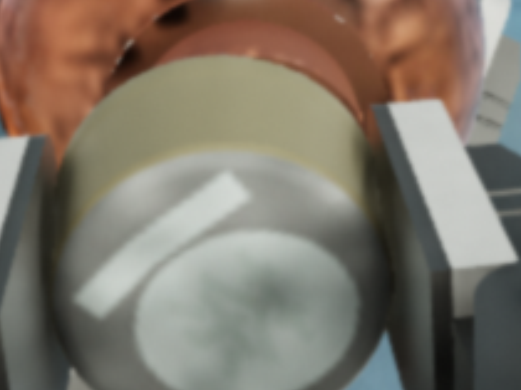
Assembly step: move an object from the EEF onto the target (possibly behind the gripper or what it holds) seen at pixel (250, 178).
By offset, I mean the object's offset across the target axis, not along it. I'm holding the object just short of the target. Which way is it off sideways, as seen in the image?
Left.

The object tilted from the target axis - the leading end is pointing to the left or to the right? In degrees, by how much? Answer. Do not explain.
left, 1 deg

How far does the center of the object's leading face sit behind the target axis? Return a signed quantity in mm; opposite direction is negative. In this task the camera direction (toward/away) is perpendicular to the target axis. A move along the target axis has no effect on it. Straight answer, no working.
0

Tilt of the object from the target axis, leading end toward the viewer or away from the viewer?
toward

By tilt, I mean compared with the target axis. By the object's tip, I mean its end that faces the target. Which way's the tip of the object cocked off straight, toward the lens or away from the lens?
Toward

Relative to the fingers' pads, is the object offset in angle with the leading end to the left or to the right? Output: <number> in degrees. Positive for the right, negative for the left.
0

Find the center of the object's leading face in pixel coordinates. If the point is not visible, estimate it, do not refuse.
[219, 202]

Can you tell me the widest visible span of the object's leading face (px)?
324 px

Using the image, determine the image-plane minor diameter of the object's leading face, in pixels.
282 px

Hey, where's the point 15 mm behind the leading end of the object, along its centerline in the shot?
[223, 286]

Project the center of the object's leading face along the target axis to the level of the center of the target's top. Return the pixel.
[219, 182]

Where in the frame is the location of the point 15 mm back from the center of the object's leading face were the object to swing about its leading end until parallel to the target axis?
[219, 260]

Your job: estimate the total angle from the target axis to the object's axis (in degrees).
10 deg
